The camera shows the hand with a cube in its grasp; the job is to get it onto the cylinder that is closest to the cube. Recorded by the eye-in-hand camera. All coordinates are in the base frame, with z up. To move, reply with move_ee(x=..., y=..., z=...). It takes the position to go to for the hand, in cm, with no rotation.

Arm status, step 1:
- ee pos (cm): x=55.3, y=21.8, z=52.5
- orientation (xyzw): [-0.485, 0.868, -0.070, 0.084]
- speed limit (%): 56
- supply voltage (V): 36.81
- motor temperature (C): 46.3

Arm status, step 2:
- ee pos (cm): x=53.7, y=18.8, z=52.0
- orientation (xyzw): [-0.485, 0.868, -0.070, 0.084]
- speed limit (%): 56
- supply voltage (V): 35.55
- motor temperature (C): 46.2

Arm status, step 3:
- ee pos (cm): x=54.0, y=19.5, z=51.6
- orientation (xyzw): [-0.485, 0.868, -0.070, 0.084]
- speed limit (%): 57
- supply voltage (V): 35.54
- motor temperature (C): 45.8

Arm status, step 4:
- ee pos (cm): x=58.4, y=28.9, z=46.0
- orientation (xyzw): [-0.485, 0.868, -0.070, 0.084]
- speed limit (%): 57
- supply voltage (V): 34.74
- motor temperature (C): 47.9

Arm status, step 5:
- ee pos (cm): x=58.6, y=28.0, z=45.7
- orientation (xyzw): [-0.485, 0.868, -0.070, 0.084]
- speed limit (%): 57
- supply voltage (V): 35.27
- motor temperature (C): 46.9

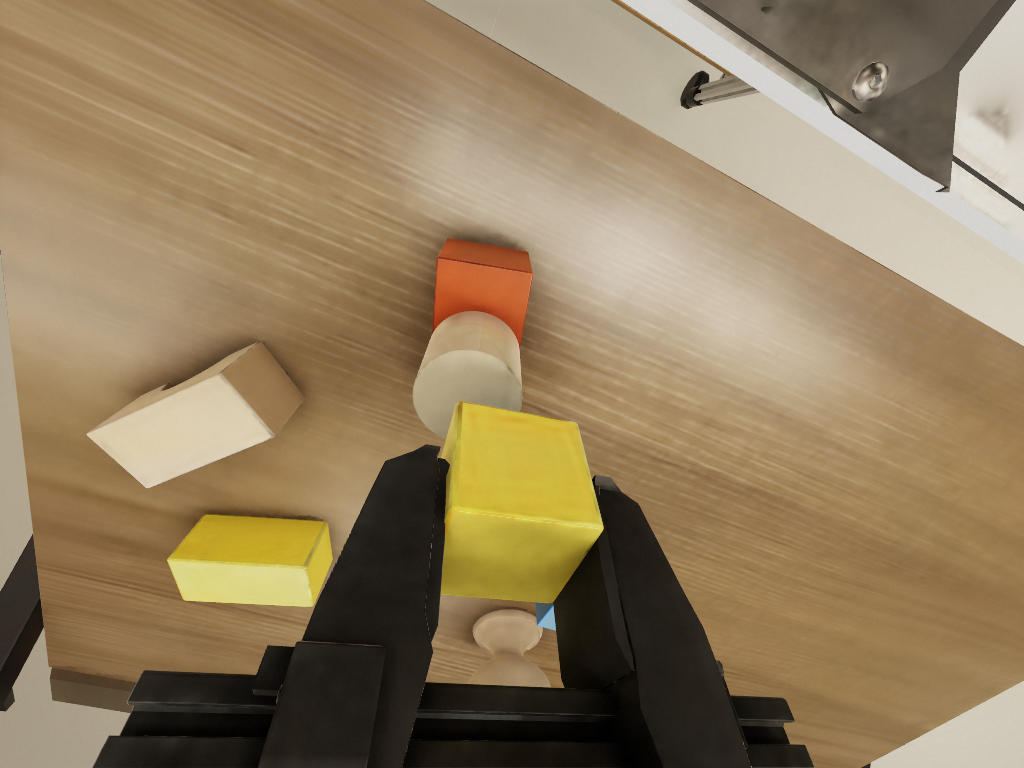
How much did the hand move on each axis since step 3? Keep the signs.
x=4.6, y=8.5, z=-5.9

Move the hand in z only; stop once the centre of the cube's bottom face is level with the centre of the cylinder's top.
move_ee(x=58.6, y=28.0, z=44.3)

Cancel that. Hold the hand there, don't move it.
move_ee(x=58.6, y=28.0, z=45.7)
